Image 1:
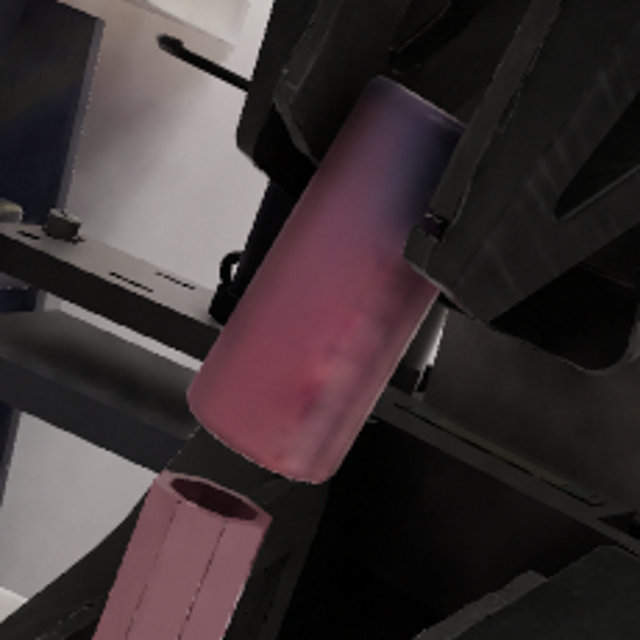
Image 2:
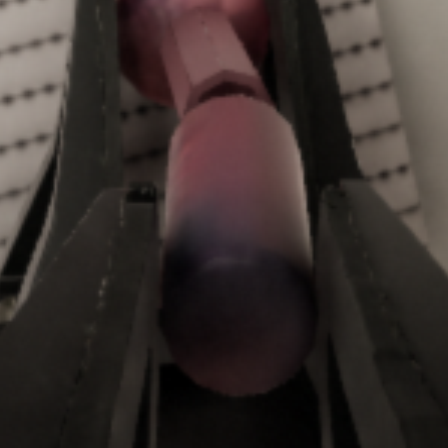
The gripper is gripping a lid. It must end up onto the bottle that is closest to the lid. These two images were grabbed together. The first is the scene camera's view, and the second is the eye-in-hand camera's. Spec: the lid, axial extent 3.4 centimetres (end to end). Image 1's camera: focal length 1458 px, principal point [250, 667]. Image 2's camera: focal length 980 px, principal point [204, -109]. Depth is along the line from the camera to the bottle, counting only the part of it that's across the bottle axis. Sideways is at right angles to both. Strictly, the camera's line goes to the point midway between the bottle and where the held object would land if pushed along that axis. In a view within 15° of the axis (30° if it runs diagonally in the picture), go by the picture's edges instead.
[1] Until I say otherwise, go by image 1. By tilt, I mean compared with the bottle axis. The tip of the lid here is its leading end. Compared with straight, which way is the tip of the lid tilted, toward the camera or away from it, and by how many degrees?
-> Away from the camera, 3°

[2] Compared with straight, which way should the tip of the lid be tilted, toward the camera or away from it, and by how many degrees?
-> Toward the camera, 3°

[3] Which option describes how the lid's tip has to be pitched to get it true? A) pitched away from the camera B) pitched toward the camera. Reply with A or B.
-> B

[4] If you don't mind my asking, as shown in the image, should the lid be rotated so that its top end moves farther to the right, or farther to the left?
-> Its top end should move 8° farther to the left.

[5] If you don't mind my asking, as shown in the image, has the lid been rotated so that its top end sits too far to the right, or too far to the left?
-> Its top end sits 8° too far to the right.

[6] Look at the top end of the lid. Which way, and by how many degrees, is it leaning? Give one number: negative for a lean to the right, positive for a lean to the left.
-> -8°

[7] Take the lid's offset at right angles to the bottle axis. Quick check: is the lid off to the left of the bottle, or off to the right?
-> It's off to the right.

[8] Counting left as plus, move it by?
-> 2 mm

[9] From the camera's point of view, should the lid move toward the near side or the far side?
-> Toward the near side.
